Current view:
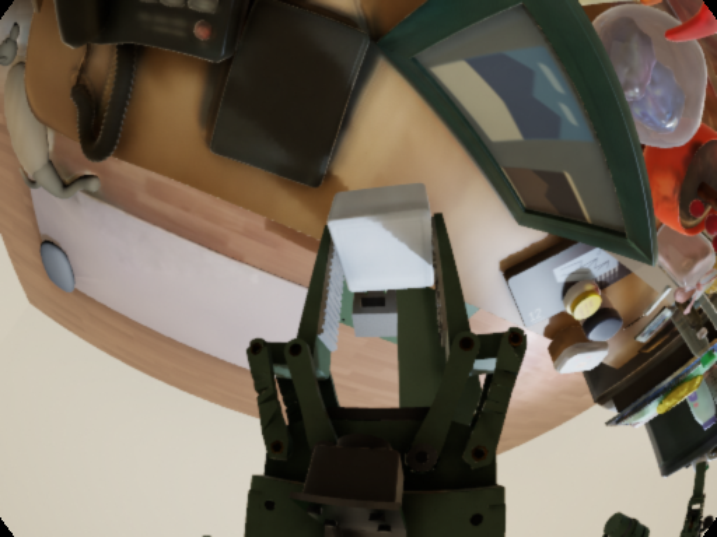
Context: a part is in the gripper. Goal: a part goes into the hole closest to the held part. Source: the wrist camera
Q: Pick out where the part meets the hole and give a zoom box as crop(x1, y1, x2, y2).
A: crop(320, 190, 470, 340)
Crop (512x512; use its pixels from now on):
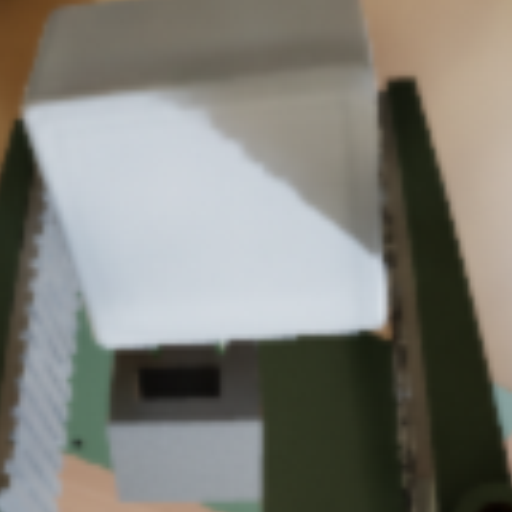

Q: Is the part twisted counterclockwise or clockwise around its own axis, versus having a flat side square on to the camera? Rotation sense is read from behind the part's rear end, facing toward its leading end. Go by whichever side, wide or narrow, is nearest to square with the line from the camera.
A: clockwise

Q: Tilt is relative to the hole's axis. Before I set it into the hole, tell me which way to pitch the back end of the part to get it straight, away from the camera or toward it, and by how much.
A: Away from the camera by 4°

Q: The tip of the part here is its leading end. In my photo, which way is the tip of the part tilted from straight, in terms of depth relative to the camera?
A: Away from the camera

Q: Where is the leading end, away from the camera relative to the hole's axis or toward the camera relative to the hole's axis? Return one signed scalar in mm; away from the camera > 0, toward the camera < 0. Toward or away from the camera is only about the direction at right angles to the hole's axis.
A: 2.5

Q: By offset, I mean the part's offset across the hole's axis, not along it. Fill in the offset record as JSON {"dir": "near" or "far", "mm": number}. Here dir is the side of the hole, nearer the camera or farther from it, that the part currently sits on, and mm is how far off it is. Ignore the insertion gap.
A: {"dir": "far", "mm": 2.5}
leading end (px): x=189, y=344
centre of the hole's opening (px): x=177, y=382
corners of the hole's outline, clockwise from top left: x=136, y=367, x=219, y=365, x=220, y=397, x=134, y=400
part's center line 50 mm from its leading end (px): x=141, y=145
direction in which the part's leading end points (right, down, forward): [0.20, 0.71, 0.67]
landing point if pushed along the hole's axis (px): x=191, y=372
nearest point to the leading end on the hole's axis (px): x=175, y=354
